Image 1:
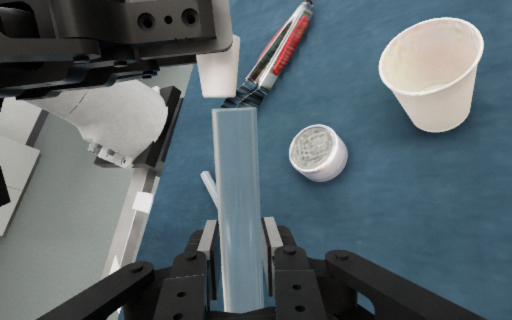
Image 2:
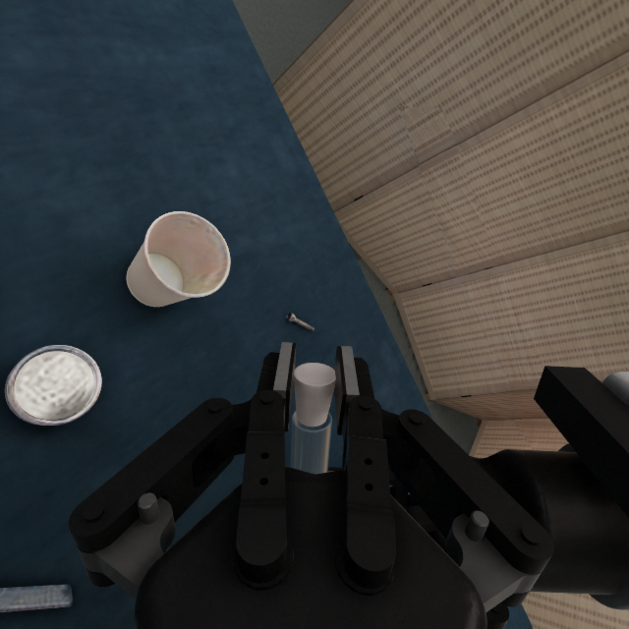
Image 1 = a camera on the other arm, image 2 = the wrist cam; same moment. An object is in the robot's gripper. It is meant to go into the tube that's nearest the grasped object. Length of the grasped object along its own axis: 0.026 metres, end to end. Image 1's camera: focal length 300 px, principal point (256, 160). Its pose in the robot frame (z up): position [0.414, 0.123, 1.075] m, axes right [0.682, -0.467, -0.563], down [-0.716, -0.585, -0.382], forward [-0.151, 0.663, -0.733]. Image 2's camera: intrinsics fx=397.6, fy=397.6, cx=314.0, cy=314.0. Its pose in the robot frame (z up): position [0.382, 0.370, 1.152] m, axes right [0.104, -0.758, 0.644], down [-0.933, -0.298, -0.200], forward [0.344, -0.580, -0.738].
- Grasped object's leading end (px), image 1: (219, 97)
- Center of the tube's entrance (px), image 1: (234, 108)
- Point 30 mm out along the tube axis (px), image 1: (230, 40)
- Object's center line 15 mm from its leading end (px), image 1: (218, 63)
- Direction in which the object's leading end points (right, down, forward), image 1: [0.02, 0.98, 0.20]
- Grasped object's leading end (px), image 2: (311, 417)
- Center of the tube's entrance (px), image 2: (312, 417)
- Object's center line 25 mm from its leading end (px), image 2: (315, 375)
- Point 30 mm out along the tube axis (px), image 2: (315, 368)
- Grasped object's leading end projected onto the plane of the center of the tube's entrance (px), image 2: (311, 425)
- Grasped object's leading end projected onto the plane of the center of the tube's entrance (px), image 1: (220, 108)
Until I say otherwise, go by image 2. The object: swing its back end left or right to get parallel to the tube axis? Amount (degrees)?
Left, 1 degree
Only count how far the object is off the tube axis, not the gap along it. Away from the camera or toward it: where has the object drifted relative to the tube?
Toward it
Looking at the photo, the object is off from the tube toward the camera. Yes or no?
Yes
